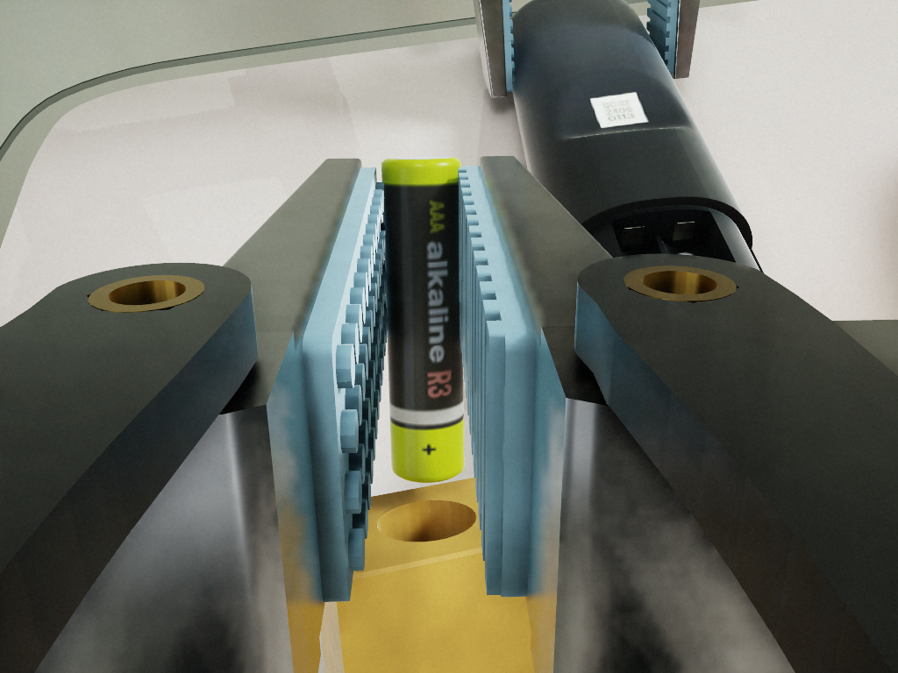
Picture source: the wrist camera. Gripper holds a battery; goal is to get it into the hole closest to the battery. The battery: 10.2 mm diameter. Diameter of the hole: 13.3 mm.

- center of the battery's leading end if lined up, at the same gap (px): (424, 498)
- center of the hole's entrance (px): (426, 519)
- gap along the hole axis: 0.31 cm
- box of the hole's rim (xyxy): [376, 500, 476, 541]
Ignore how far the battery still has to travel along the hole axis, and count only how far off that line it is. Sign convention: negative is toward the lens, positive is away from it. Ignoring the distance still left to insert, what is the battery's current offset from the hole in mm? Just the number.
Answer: 7.6
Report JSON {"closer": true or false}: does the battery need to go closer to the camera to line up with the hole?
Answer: {"closer": true}
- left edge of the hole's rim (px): (376, 524)
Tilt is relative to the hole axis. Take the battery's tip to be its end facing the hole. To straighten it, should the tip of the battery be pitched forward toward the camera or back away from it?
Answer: The tip should be pitched forward toward the camera.
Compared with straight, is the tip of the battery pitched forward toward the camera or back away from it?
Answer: The tip is pitched back away from the camera.
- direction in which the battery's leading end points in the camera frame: [0.01, 0.97, 0.24]
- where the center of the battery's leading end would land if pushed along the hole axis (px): (429, 497)
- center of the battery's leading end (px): (428, 477)
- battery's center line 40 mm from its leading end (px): (421, 191)
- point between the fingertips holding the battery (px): (422, 251)
